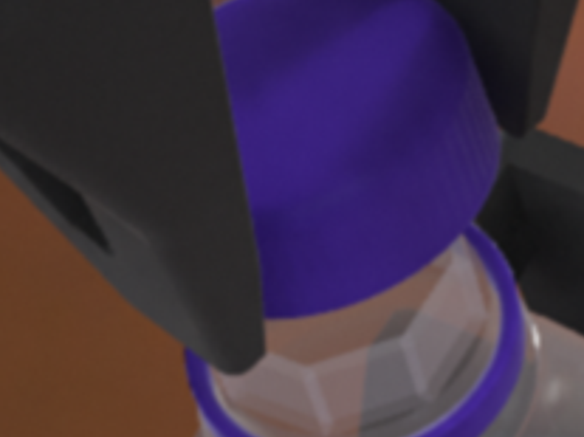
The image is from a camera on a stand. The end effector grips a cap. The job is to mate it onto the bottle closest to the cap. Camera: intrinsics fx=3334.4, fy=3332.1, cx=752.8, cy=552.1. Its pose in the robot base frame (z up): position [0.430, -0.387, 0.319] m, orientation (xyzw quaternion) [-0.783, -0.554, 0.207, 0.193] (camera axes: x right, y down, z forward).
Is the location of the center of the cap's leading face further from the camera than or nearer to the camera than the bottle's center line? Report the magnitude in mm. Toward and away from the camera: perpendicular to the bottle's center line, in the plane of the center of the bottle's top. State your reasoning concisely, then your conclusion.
Leading end at (329, 189), bottle at (325, 258)
Gap along the axis ≈ 6.6 mm
Pushed straight on, it lands at (346, 239)
Its miss has a component of 11.8 px further from the camera
Scale that way ≈ 9.29 px/mm
Offset = 11.8 / 9.29 = 1.3 mm
Final answer: Further, 1.3 mm
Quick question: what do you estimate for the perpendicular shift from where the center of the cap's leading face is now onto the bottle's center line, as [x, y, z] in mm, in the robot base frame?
[1.3, -2.2, 0.0]
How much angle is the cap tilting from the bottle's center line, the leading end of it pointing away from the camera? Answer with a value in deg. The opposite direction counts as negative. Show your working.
Leading end at (329, 189)
10 mm back along its center line: (286, 100)
If it were straight, that would be at (301, 111)
The difference has a component of 17.2 px further from the camera
At about 9.44 px/mm, that's 17.2 / 9.44 = 1.8 mm
Its rear end leans asin(1.8 / 10) = 10° that way, so its leading end points nearer to the camera
Final answer: -10
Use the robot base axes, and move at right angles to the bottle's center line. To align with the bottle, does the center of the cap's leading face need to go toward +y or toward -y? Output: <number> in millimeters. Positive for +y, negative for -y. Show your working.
Move to the right ≈ -2.2 mm, along [-0.03, 1.00, 0.00]
Move further from the camera ≈ -1.3 mm, along [-1.00, -0.03, 0.00]
y: -2.2 × 1.0 + -1.3 × -0.03 = -2.2 mm
Final answer: -2.2
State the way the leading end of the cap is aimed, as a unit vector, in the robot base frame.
[0.18, 0.09, -0.98]
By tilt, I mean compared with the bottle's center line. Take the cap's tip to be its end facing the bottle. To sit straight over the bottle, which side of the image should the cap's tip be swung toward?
Left
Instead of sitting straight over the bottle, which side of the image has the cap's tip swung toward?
Right
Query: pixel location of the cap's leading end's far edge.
(294, 85)
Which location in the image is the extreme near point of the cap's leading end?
(366, 302)
